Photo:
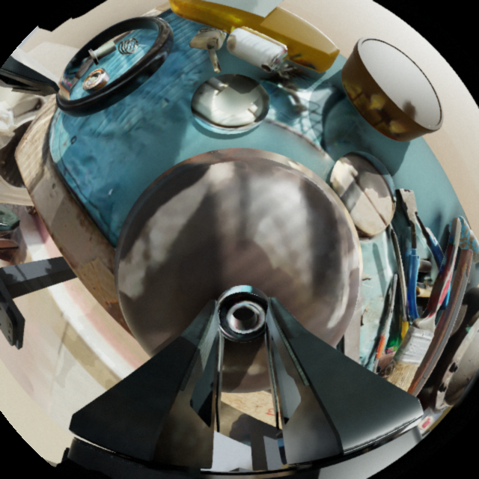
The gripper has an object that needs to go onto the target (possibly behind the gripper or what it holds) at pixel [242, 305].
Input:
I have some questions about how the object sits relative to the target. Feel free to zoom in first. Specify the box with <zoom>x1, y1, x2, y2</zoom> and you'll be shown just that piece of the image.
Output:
<zoom>140, 200, 370, 430</zoom>
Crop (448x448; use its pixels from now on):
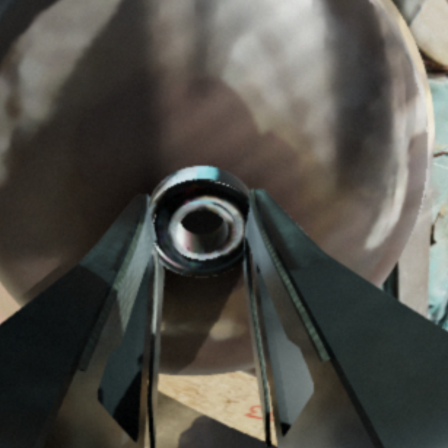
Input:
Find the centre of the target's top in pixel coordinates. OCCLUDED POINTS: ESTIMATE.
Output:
(200, 205)
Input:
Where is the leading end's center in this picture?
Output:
(201, 215)
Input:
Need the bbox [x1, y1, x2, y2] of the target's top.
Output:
[60, 61, 336, 317]
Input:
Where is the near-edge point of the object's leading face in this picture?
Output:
(197, 165)
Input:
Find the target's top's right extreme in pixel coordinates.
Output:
(338, 188)
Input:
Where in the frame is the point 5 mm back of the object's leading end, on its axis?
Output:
(201, 224)
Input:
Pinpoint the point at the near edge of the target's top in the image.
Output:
(188, 60)
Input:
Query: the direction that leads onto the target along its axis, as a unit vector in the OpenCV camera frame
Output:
[-0.01, -0.05, 1.00]
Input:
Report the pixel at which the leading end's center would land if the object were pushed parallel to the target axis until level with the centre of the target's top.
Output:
(200, 209)
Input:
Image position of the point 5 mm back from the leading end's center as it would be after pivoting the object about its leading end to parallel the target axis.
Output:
(201, 222)
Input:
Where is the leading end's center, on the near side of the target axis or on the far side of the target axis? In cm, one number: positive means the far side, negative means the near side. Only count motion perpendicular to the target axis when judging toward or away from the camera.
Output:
0.14
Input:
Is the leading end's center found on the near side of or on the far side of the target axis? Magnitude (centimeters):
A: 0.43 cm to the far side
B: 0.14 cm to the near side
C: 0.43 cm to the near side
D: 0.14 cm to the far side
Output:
D
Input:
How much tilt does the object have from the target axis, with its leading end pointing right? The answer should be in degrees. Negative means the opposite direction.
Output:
0
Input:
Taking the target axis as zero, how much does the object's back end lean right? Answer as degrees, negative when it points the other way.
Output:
0
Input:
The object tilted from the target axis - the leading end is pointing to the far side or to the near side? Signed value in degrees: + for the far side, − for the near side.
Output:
-5
